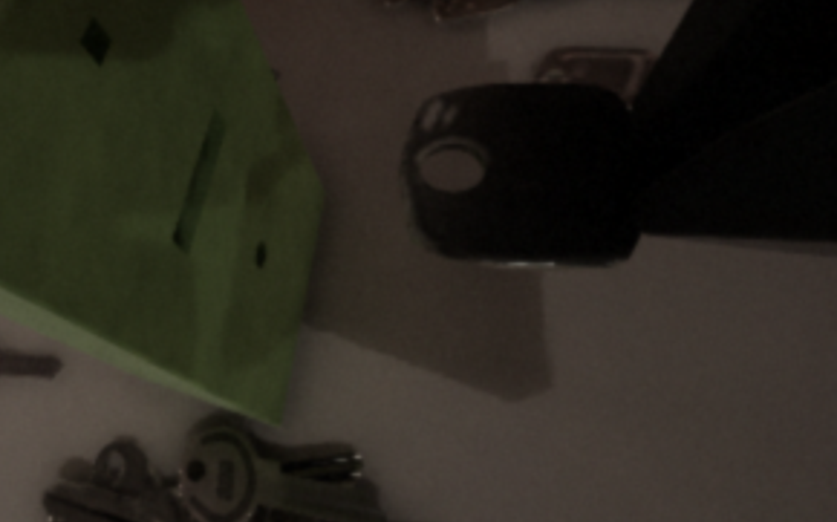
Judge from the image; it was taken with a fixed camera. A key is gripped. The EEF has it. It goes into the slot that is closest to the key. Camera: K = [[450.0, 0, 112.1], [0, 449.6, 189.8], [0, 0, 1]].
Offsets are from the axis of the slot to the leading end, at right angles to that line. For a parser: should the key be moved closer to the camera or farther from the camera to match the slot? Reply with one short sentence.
It should be moved farther from the camera.

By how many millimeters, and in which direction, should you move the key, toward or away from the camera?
2.8 mm away from the camera

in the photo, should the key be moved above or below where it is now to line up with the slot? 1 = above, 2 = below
2

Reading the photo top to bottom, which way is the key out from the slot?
Toward the top

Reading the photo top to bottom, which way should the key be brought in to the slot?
Toward the bottom

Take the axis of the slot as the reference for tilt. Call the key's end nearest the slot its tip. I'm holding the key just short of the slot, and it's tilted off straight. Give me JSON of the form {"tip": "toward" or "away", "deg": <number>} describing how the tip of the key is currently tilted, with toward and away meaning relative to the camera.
{"tip": "toward", "deg": 5}
